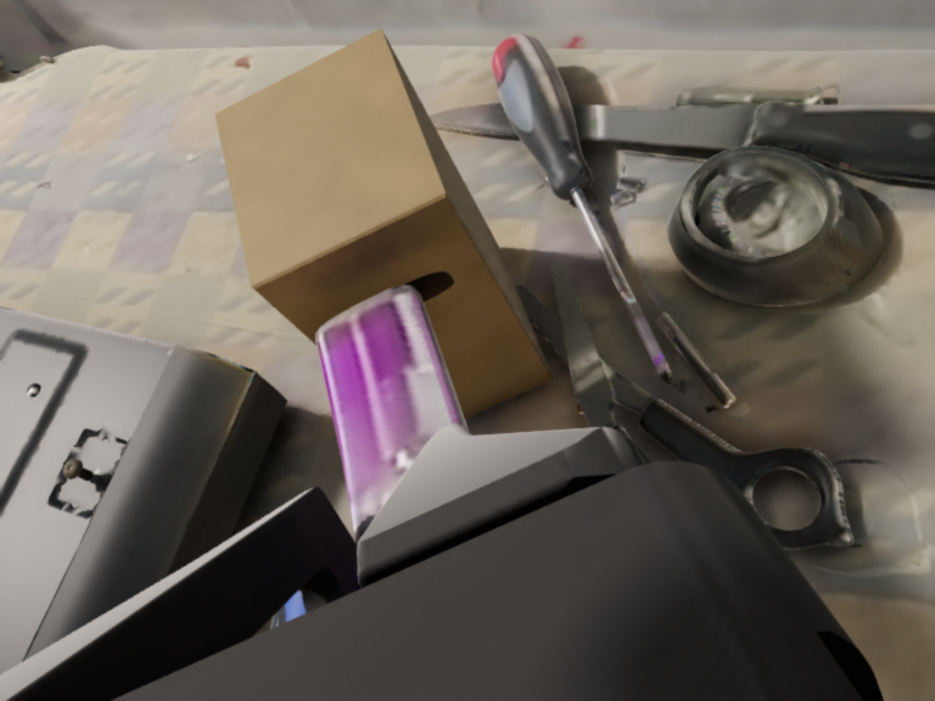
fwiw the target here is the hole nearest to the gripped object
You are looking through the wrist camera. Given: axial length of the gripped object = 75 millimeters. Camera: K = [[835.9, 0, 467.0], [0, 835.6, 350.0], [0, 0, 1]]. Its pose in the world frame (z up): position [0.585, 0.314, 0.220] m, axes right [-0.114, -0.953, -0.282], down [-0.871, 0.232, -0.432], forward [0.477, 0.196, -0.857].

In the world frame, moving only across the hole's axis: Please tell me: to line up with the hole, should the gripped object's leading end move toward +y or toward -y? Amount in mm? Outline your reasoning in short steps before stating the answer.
Move to the right ≈ 8.0 mm, along [0.19, -0.96, -0.21]
Move away from the viewer ≈ 13.5 mm, along [-0.04, 0.20, -0.98]
y: 8.0 × -0.96 + 13.5 × 0.2 = -5.0 mm
Answer: 5.0 mm -y
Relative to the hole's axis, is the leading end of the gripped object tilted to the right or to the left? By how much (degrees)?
1° right
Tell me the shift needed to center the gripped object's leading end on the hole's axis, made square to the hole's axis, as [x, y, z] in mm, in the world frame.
[1.0, -4.9, -14.9]
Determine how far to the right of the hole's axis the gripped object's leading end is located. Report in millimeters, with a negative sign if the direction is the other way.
-8.0
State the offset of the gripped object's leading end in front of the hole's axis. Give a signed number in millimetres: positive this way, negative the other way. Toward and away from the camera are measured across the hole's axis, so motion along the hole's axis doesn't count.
13.5
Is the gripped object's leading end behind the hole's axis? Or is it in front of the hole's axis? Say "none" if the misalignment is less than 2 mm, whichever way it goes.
In front
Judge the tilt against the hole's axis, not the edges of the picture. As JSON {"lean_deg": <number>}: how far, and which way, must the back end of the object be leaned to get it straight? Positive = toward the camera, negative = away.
{"lean_deg": -13}
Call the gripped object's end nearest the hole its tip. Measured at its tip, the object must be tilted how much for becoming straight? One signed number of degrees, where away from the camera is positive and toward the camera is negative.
-13°
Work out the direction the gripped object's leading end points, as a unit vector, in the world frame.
[0.95, 0.21, -0.22]
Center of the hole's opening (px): (401, 299)
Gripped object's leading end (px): (366, 313)
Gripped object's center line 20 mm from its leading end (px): (383, 384)
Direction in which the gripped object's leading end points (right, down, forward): [-0.25, -0.69, 0.68]
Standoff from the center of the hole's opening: 10.4 mm
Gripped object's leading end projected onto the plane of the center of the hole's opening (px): (354, 274)
